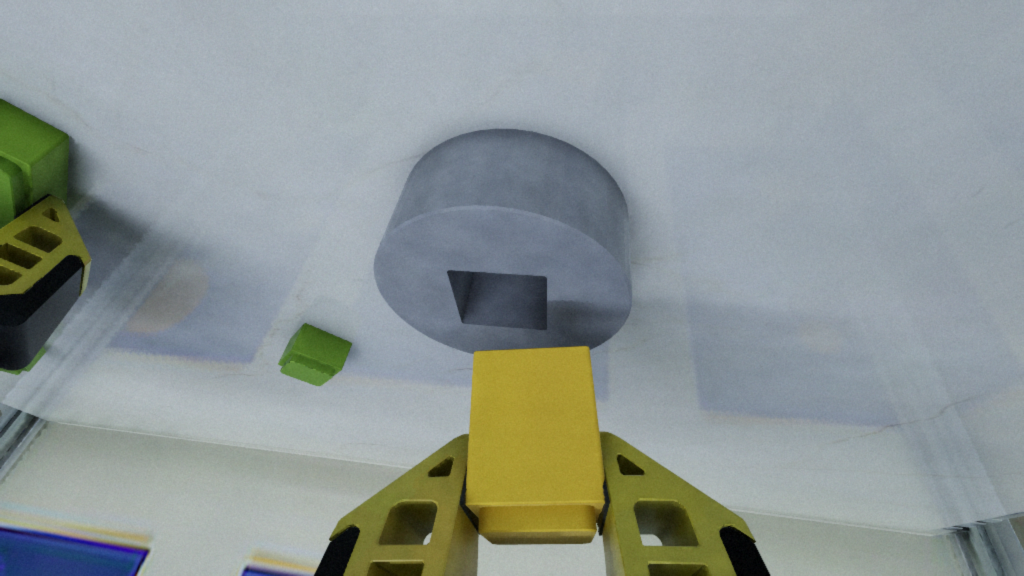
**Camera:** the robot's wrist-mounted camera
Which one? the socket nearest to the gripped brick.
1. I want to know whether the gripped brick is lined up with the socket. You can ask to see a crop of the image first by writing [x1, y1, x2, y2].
[280, 116, 740, 576]
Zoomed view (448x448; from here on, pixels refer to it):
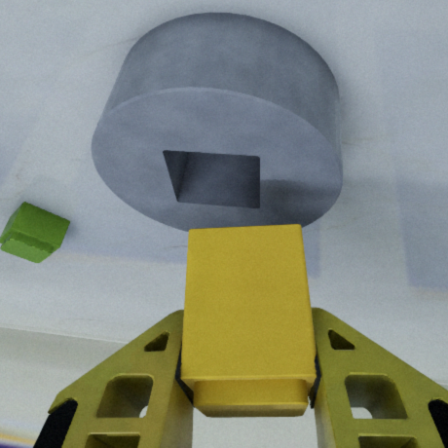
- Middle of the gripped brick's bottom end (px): [247, 250]
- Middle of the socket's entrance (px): [214, 181]
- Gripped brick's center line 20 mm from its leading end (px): [249, 315]
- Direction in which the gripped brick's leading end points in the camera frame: [0.00, -0.81, 0.59]
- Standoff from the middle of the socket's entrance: 29.1 mm
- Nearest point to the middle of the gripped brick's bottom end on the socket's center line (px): [201, 254]
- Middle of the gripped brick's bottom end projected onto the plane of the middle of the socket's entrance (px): [255, 174]
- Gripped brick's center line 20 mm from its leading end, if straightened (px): [240, 315]

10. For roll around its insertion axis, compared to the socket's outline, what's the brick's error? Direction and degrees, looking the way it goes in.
Counterclockwise 2°

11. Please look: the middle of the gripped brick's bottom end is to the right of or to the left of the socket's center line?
Right

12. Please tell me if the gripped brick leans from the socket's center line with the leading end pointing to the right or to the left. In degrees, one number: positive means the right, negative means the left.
-8

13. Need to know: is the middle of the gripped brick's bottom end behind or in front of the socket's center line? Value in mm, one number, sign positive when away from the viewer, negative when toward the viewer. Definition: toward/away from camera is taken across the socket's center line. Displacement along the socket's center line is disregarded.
-8.2
